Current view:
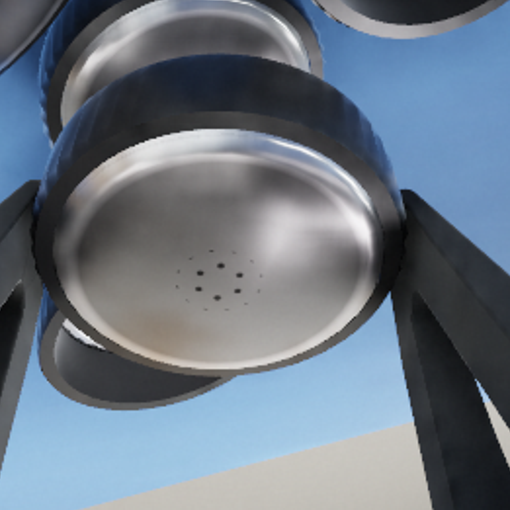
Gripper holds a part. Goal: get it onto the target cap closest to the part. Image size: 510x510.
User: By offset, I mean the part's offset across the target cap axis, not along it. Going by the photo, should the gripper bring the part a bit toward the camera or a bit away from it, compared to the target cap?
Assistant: A bit toward the camera, 3.2 mm.
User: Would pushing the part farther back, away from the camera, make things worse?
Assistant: Yes
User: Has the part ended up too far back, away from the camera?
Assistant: Yes
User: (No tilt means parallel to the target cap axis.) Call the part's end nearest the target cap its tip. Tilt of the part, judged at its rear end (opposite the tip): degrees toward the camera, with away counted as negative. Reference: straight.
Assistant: 6°
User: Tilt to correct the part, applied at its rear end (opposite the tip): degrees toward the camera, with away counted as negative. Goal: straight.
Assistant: -6°
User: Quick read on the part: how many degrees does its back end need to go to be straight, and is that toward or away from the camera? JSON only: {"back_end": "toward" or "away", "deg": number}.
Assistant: {"back_end": "away", "deg": 6}
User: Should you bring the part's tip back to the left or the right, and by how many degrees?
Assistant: The left, 13°
